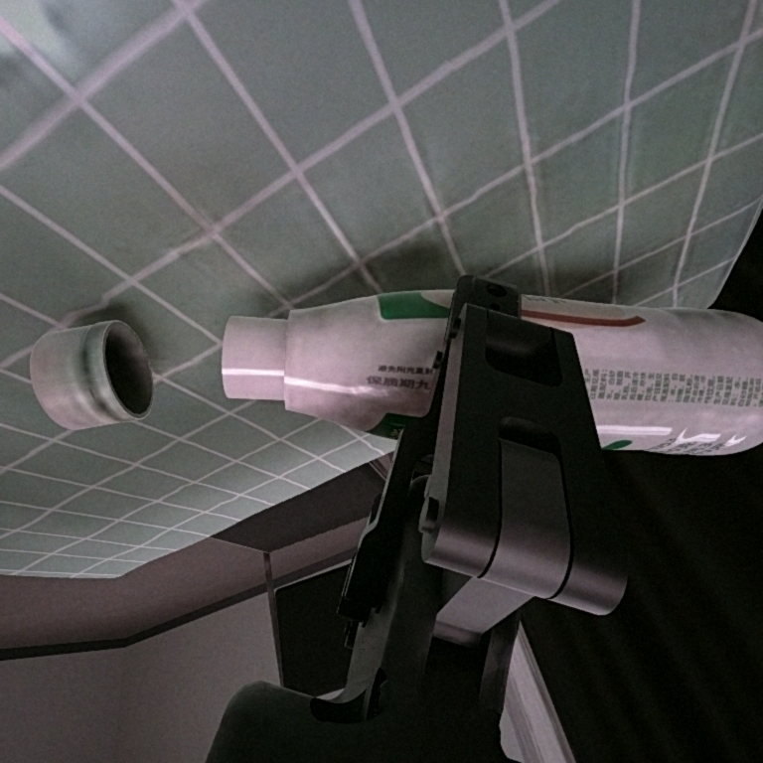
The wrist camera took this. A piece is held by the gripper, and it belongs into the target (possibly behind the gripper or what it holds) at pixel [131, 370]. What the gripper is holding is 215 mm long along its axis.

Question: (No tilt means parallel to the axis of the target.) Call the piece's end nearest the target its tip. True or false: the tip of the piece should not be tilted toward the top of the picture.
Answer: True
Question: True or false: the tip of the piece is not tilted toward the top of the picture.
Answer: False
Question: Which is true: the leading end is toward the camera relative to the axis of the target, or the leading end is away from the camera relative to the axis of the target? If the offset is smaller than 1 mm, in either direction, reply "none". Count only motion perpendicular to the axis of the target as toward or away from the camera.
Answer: Toward
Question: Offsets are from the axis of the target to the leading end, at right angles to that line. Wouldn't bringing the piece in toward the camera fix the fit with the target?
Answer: No
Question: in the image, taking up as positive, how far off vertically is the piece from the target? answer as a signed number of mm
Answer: -1.7 mm
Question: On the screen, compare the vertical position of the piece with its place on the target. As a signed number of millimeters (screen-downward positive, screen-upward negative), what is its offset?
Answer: +1.7 mm
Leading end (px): [231, 357]
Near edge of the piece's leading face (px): [221, 359]
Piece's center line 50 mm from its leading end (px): [367, 364]
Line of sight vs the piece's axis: 79°
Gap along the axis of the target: 38.2 mm
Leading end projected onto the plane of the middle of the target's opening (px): [120, 377]
